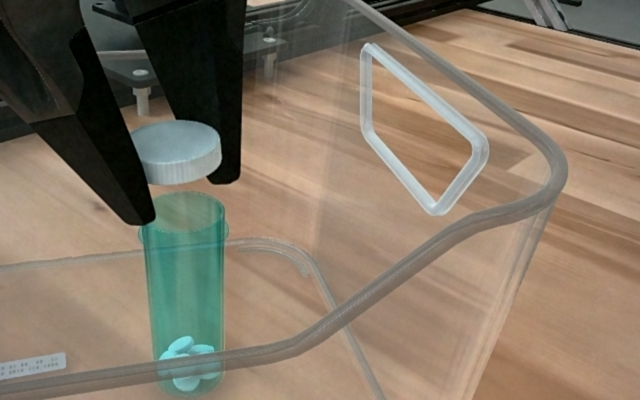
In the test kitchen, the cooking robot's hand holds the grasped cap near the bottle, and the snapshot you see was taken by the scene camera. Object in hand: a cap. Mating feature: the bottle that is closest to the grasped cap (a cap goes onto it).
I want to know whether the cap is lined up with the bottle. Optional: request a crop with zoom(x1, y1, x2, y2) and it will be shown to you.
zoom(130, 120, 290, 280)
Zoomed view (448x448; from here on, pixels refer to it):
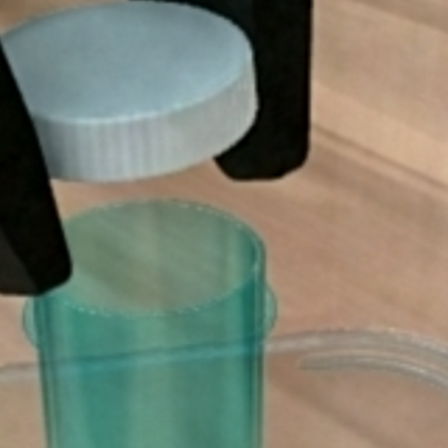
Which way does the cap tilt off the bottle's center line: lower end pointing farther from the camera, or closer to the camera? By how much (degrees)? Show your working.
If it were straight, the cap would be seen about 64° from end-on
It's seen about 63° from end-on
Its tail end leans 64 - 63 = 1° closer to the camera, so its lower end points farther from the camera
So: Farther, 1°
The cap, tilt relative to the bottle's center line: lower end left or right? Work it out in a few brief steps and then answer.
Lower end at (119, 117)
10 mm back along its center line: (108, 22)
If it were straight, that would be at (114, 21)
The difference has a component of 6.8 px left
At about 10.89 px/mm, that's 6.8 / 10.89 = 0.6 mm
Its tail end leans asin(0.6 / 10) = 3° that way, so its lower end points right
So: Right
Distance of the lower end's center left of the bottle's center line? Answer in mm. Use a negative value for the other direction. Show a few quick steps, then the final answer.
Lower end at (119, 117), bottle at (148, 254)
Gap along the axis ≈ 12.9 mm
Pushed straight on, it lands at (124, 232)
Its miss has a component of 23.1 px left
Scale that way ≈ 10.3 px/mm
Offset = 23.1 / 10.3 = 2.2 mm
So: 2.2
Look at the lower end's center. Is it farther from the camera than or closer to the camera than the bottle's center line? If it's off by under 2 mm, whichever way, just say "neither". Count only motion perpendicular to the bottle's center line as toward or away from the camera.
Farther
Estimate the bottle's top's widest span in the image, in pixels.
237 px
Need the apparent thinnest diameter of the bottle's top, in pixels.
118 px
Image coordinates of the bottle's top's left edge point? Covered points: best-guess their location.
(28, 259)
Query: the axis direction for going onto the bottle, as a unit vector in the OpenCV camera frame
[-0.06, 0.87, 0.49]
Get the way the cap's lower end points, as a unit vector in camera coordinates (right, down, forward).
[-0.01, 0.86, 0.52]
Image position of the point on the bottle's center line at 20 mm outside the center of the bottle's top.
(141, 69)
